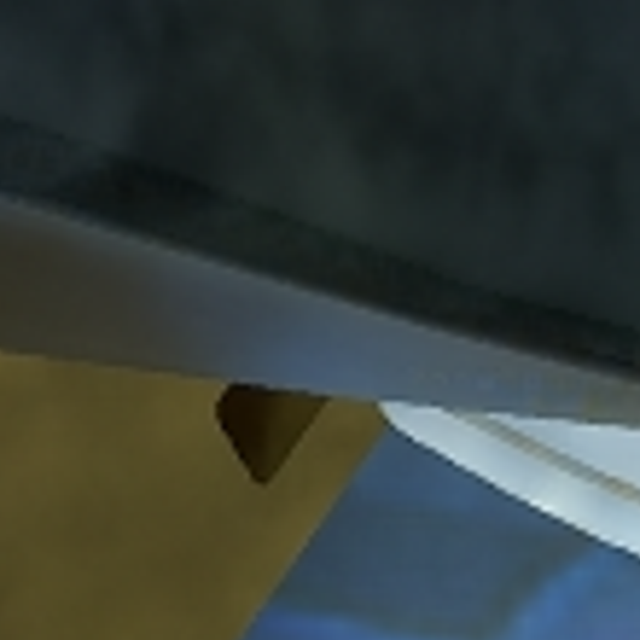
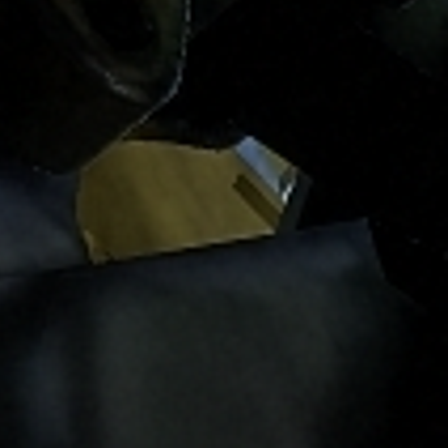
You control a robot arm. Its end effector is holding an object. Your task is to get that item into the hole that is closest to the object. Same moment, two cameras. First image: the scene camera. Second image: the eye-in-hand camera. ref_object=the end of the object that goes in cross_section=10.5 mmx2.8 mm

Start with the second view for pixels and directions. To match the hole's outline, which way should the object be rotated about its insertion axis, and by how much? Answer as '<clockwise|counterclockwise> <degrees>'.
clockwise 25
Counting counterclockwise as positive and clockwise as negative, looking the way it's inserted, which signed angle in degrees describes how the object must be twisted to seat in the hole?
-25°
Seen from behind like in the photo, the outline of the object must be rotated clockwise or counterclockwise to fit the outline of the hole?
clockwise
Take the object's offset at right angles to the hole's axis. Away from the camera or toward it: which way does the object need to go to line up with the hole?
toward
